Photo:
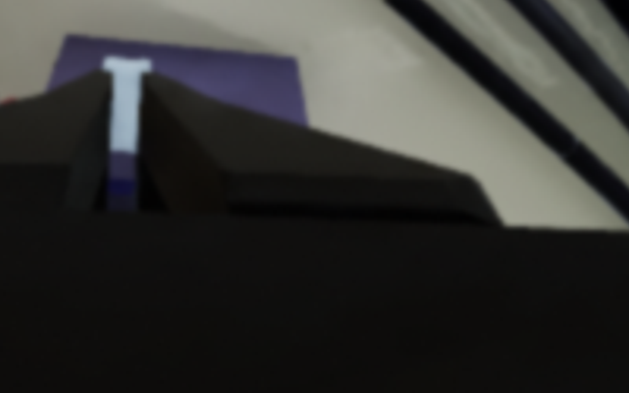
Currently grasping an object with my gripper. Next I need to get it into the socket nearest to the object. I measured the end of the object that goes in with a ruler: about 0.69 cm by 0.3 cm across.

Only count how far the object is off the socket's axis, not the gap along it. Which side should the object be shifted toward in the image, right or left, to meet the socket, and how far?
Left, 1.8 mm
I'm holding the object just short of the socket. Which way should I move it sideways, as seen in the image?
Left.
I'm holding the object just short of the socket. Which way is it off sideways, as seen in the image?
Right.
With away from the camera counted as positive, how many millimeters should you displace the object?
1.6 mm
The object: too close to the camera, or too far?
Too close
